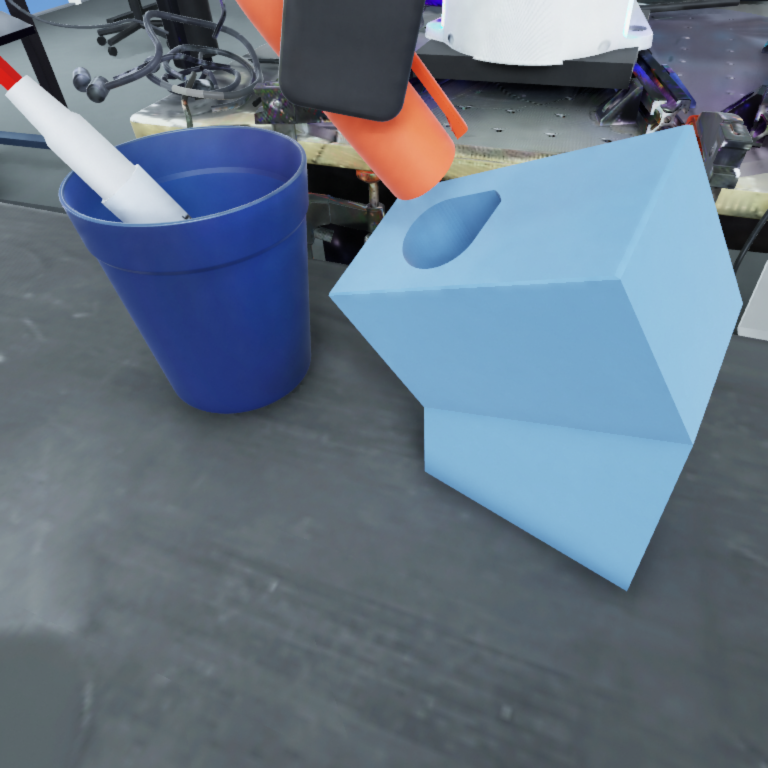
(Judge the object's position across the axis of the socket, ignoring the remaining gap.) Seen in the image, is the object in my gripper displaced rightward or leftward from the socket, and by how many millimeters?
Rightward, 4 mm
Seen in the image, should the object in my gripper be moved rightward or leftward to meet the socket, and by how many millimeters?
Leftward, 4 mm
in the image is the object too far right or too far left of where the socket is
too far right
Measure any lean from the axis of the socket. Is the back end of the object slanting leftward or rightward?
It slants leftward.
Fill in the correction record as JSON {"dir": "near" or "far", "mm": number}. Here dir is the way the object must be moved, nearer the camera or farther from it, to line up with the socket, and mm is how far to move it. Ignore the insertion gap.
{"dir": "near", "mm": 2}
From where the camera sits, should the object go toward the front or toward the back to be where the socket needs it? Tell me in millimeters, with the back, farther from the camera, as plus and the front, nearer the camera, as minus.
-2 mm
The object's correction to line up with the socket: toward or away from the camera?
Toward
